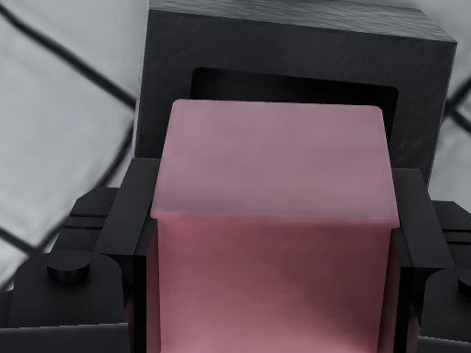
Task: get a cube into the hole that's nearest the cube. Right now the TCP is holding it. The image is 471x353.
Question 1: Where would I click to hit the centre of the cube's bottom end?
(273,185)
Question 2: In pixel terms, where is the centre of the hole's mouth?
(283,172)
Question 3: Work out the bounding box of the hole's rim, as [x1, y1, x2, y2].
[171, 66, 399, 269]
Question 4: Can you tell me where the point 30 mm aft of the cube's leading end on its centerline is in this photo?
(270,301)
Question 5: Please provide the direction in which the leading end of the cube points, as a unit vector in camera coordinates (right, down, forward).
[0.04, -0.51, 0.86]
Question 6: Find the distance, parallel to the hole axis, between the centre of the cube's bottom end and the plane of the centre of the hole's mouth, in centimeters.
1.2 cm
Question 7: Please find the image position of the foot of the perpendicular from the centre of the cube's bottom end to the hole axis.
(291,197)
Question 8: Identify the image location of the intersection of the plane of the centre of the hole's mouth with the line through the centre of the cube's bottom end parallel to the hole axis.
(266,161)
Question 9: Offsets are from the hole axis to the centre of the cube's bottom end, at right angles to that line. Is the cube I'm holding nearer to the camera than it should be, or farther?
It's nearer than it should be.
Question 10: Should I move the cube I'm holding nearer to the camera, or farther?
I should move it farther.
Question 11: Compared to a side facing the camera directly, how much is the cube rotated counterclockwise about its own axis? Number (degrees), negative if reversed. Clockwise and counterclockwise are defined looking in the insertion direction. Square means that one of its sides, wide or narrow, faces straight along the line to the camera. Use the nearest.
-1
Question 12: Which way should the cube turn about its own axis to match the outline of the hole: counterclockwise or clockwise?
clockwise
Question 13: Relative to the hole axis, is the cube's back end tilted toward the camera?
no
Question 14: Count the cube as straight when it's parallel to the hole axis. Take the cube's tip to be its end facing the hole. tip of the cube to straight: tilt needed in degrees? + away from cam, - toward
+8°
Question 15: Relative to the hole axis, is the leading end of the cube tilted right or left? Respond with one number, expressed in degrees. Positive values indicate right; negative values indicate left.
+10
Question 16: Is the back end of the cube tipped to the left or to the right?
left
